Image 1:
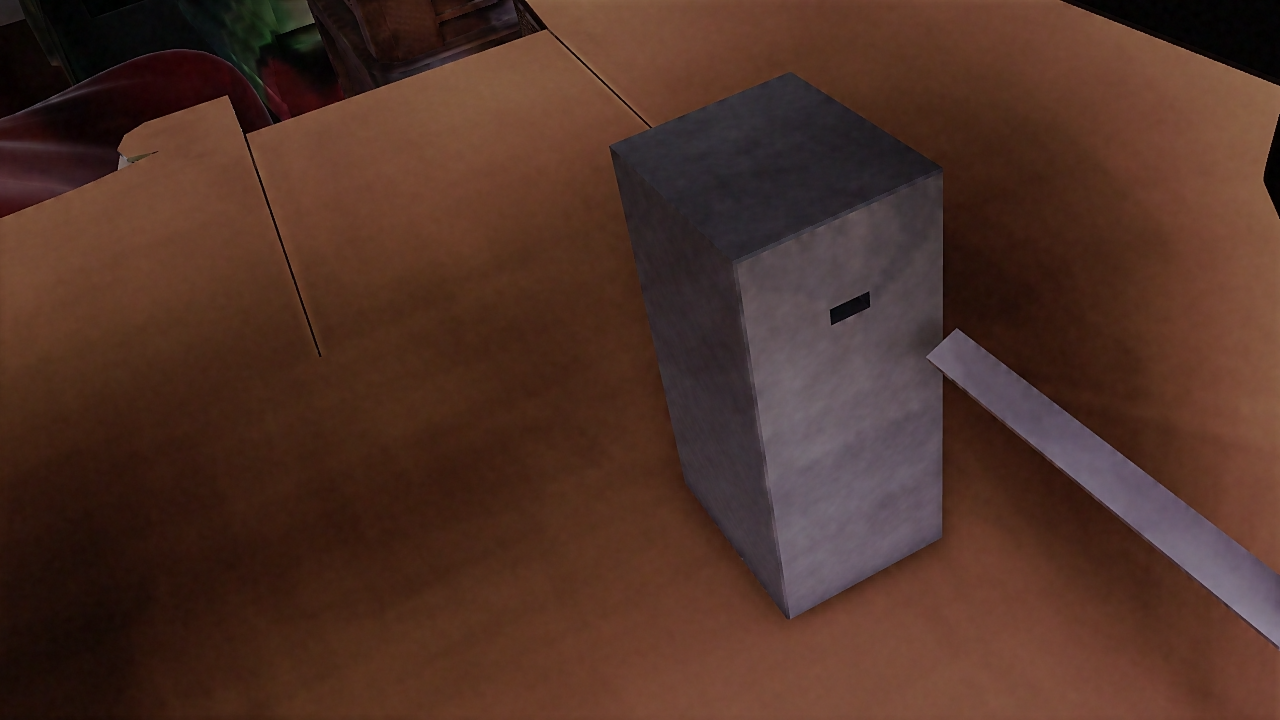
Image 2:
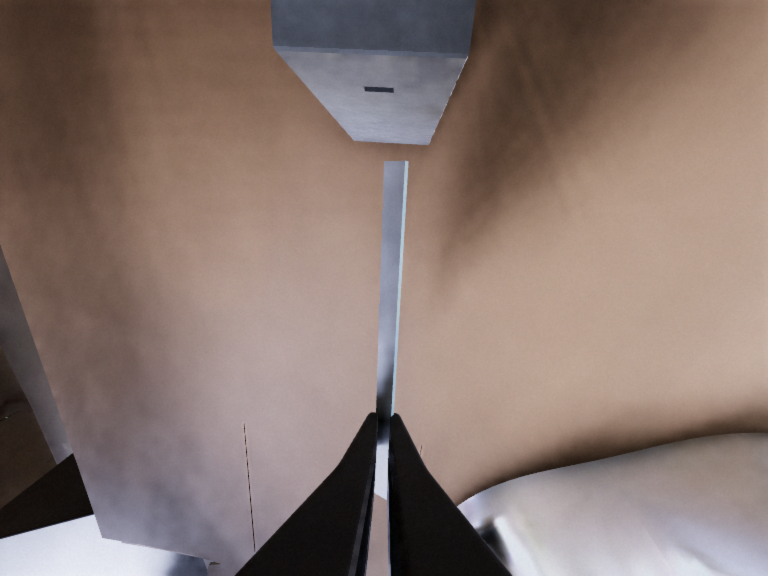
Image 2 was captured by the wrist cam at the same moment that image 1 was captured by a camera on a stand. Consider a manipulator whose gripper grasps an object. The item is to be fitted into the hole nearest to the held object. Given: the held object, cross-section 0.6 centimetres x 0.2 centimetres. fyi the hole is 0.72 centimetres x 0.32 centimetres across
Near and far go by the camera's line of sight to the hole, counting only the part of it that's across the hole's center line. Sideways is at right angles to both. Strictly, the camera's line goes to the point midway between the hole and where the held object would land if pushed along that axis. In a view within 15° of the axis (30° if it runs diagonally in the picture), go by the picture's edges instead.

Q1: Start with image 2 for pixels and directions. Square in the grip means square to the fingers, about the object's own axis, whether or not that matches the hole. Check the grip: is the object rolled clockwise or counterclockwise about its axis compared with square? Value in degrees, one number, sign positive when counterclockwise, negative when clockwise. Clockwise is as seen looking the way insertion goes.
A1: 27

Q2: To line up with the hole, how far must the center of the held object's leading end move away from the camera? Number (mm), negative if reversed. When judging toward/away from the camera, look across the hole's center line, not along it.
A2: 1

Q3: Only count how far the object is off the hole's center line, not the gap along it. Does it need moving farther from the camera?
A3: Yes.

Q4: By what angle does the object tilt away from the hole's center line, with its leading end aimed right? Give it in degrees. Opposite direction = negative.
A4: -2

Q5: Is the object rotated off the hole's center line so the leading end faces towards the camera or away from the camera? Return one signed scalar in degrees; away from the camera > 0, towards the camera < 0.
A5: -1

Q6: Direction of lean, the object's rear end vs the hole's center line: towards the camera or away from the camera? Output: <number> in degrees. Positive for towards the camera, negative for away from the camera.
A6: -1

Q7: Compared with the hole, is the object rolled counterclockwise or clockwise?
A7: Counterclockwise

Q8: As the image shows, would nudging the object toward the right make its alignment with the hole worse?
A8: Yes

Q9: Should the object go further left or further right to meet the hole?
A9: left

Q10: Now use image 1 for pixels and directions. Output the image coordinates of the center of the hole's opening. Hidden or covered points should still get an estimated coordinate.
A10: (850, 308)

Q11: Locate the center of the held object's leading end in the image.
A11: (943, 345)

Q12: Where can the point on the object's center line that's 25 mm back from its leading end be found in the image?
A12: (1072, 448)

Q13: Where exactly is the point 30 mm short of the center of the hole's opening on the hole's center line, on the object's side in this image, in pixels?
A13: (979, 420)

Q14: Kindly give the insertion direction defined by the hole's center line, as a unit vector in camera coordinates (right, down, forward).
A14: [-0.43, -0.53, 0.73]

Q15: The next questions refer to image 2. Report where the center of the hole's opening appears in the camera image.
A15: (378, 89)

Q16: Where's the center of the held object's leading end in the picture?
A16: (396, 161)

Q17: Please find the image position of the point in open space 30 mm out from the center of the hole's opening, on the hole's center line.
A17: (372, 217)

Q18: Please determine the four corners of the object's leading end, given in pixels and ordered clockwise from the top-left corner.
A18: (384, 161), (405, 160), (408, 161), (387, 162)

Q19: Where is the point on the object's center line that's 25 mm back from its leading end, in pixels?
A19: (391, 257)

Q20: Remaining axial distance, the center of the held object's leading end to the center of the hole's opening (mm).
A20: 16 mm

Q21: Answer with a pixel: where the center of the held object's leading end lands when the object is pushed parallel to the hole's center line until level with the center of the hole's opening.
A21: (401, 90)

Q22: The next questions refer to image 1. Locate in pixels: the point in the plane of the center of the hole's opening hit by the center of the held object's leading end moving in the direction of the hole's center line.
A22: (879, 293)
